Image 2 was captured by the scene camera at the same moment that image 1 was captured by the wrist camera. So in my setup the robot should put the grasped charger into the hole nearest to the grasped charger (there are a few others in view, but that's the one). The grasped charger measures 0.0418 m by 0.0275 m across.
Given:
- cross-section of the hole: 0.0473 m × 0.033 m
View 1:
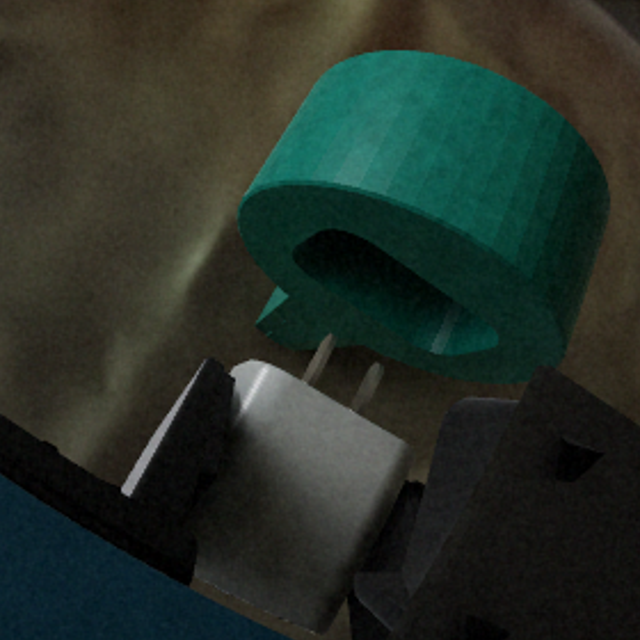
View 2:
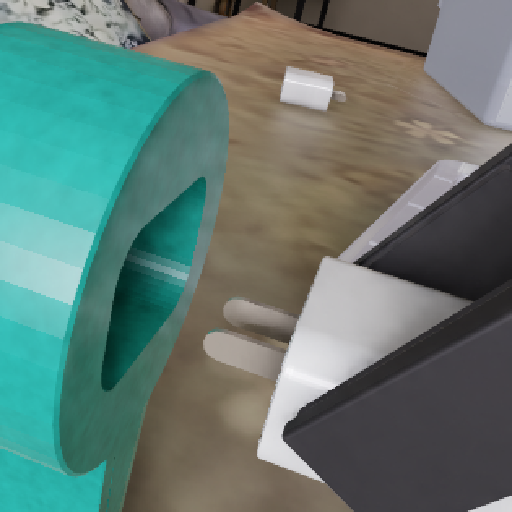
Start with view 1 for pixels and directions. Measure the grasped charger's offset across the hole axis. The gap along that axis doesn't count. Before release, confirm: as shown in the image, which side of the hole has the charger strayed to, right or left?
Left
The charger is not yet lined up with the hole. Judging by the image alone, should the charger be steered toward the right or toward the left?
Toward the right
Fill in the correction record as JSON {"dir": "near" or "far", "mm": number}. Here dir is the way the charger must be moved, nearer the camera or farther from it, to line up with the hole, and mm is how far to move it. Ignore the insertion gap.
{"dir": "near", "mm": 5.0}
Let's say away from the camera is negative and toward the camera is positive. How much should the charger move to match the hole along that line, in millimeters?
+5.0 mm
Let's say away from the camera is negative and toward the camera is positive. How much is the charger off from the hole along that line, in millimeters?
-5.0 mm
